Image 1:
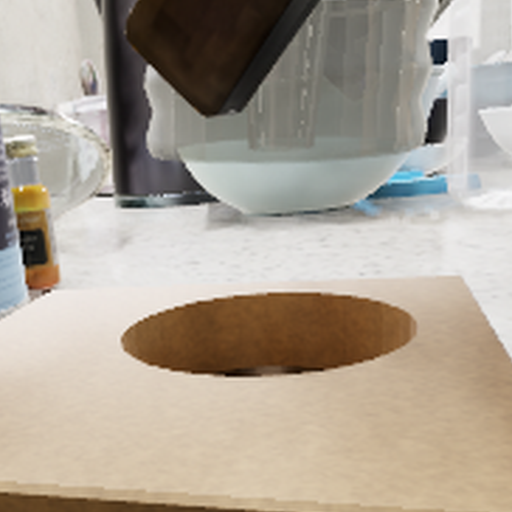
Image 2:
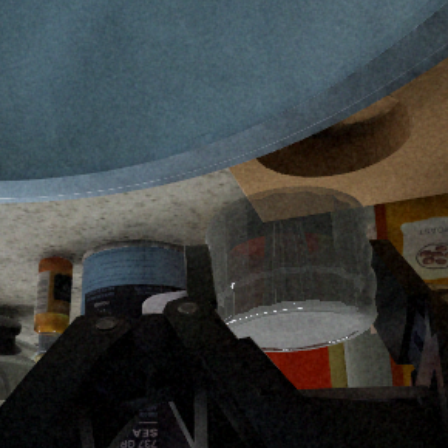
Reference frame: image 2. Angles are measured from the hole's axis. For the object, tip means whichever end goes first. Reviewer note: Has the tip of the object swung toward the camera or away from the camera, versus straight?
The tip has swung 4° away from the camera.
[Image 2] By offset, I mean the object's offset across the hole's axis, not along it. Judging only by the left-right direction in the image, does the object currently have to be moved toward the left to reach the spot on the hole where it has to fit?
No
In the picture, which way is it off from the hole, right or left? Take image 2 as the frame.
left
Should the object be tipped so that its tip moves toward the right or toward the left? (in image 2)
Its tip should move toward the right.
